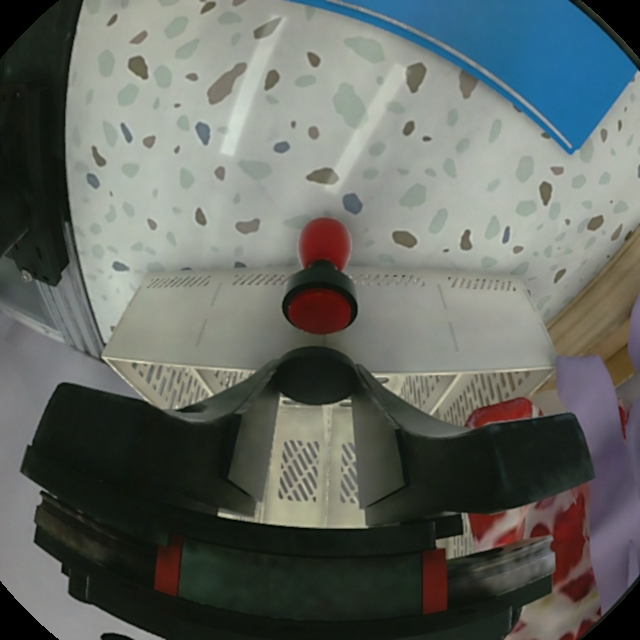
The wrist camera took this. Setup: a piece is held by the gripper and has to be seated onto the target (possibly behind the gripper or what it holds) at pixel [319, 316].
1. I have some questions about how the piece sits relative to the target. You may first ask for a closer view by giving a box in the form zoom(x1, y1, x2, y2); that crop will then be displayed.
zoom(250, 240, 410, 400)
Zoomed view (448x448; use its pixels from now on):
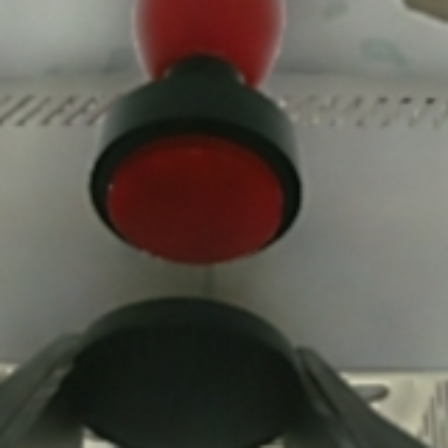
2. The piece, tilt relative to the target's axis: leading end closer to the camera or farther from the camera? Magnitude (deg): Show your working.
If it were straight, the piece would be seen about 60° from end-on
It's seen about 53° from end-on
Its tail end leans 60 - 53 = 7° closer to the camera, so its leading end points farther from the camera
So: farther, 7 degrees
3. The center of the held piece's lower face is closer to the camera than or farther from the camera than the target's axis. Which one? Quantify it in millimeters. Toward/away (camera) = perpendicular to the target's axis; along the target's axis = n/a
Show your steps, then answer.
Leading end at x=185, y=373, target at x=194, y=213
Gap along the axis ≈ 24.1 mm
Pushed straight on, it lands at x=193, y=263
Its miss has a component of 50.6 px farther from the camera
Scale that way ≈ 3.46 px/mm
Offset = 50.6 / 3.46 = 14.6 mm
So: farther, 14.6 mm
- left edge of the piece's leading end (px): x=71, y=364
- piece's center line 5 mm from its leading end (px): x=184, y=396
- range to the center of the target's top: 14.1 cm
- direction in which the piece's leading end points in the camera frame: [0.04, -0.67, 0.75]
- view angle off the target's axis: 49 degrees
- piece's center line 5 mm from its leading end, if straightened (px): x=183, y=398
